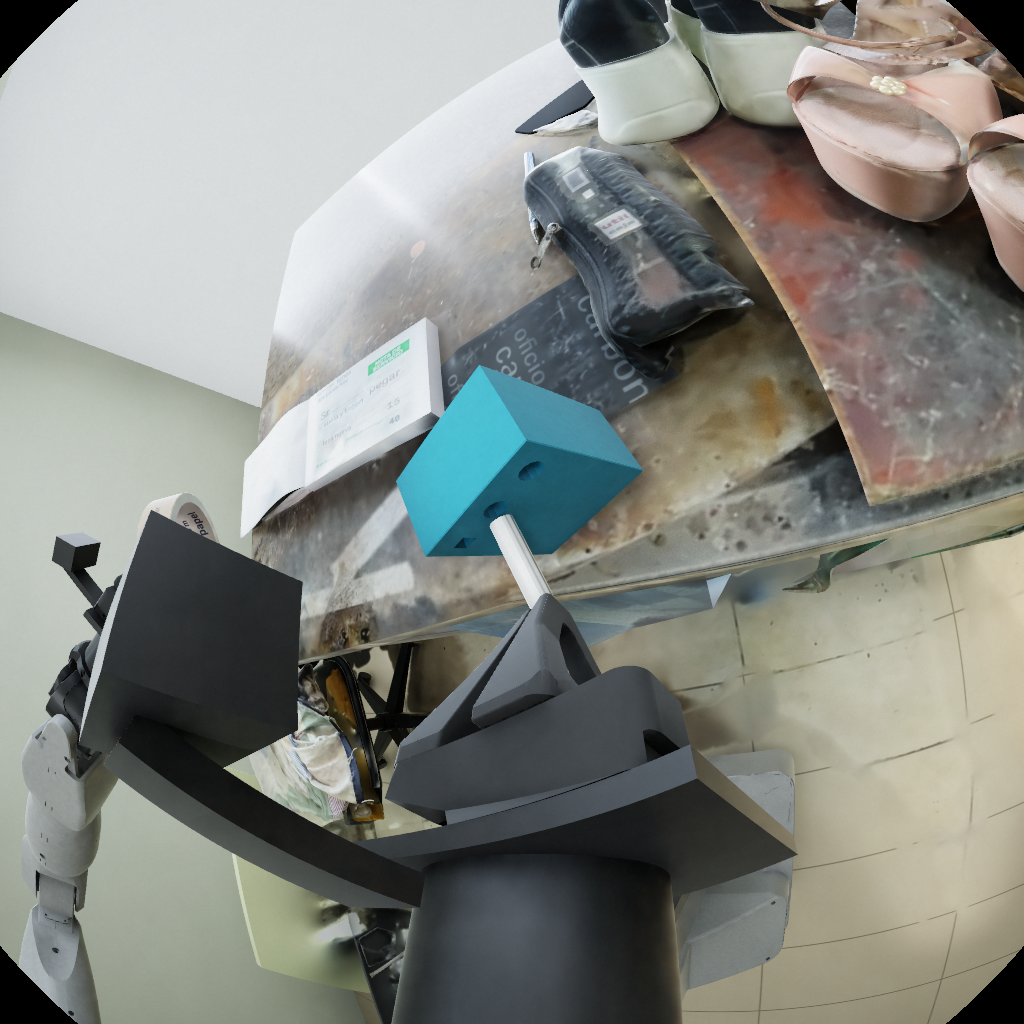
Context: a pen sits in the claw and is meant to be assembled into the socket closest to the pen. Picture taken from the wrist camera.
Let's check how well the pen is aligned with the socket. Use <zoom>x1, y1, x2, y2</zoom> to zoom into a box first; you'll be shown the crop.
<zoom>410, 460, 550, 600</zoom>
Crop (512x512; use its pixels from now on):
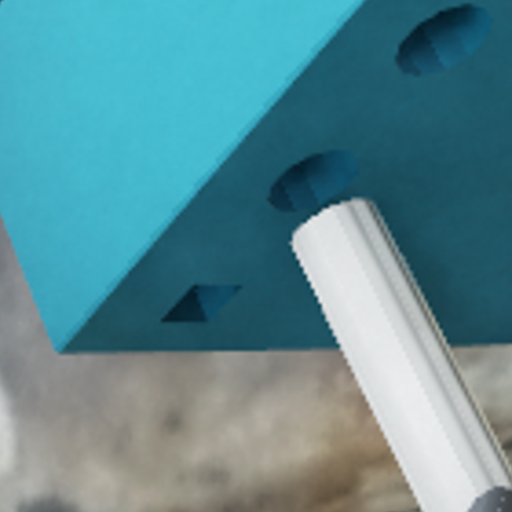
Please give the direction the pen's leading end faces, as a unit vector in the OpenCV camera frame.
[-0.43, -0.82, 0.38]
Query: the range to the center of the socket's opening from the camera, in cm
18.5 cm
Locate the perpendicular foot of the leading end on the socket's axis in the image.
(332, 217)
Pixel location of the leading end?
(333, 225)
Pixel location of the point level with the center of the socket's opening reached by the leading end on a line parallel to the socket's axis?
(315, 189)
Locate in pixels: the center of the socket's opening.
(314, 181)
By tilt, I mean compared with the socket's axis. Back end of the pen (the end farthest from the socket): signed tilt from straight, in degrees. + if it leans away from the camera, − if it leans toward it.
5°
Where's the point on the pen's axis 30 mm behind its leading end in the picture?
(455, 466)
